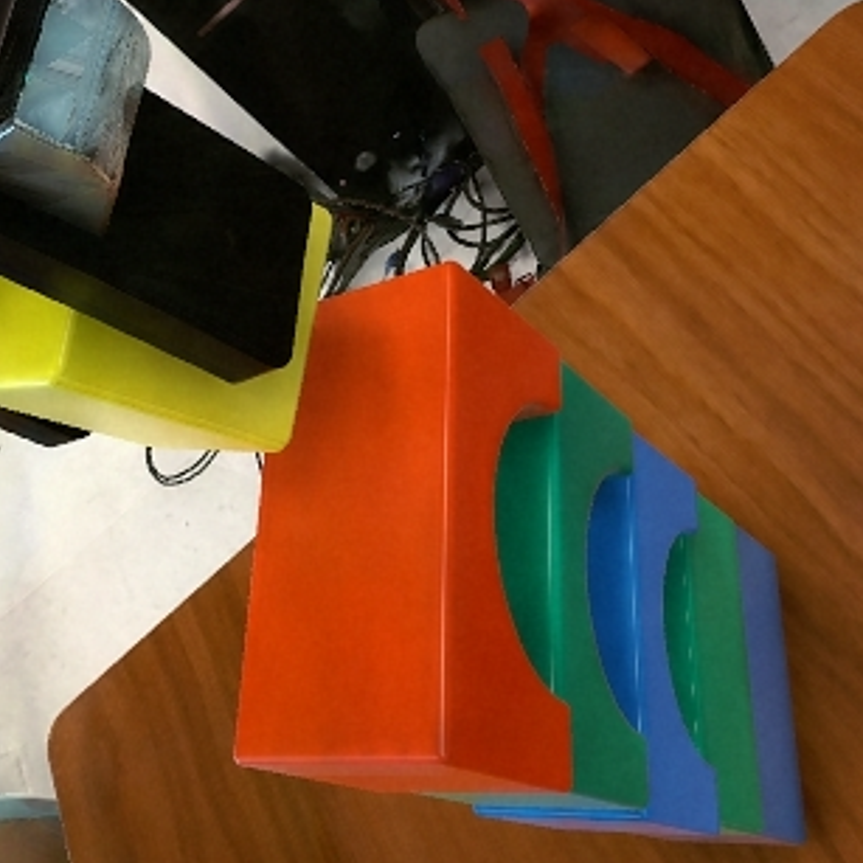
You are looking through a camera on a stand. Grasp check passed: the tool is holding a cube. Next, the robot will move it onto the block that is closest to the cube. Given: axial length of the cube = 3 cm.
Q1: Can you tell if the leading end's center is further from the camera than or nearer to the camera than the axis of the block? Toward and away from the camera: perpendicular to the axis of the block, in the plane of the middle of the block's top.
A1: Further
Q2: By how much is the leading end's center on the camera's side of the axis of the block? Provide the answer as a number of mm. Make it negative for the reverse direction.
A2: -15
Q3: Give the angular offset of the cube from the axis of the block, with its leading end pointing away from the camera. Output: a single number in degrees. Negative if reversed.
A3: -5
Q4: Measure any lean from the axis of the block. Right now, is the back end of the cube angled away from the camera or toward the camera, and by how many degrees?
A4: Away from the camera, 5 degrees
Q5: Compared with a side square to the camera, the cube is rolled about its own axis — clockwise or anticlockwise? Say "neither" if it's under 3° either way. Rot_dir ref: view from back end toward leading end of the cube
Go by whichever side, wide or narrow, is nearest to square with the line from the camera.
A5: Anticlockwise
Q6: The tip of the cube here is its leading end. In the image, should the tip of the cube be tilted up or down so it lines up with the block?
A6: down
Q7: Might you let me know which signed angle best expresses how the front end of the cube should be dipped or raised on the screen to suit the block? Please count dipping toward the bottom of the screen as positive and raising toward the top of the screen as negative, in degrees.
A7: +9°
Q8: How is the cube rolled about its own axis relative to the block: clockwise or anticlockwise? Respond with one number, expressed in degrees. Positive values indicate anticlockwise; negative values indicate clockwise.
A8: -15
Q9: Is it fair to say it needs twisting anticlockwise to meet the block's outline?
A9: Yes
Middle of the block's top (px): [345, 501]
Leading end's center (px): [239, 336]
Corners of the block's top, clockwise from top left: [272, 311], [454, 253], [446, 764], [228, 766]
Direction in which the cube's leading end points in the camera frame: [0.73, 0.27, 0.63]
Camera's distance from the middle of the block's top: 13.2 cm
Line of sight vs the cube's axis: 56°
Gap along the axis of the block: 14 mm
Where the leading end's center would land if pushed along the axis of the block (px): [311, 379]
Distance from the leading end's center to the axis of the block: 19 mm
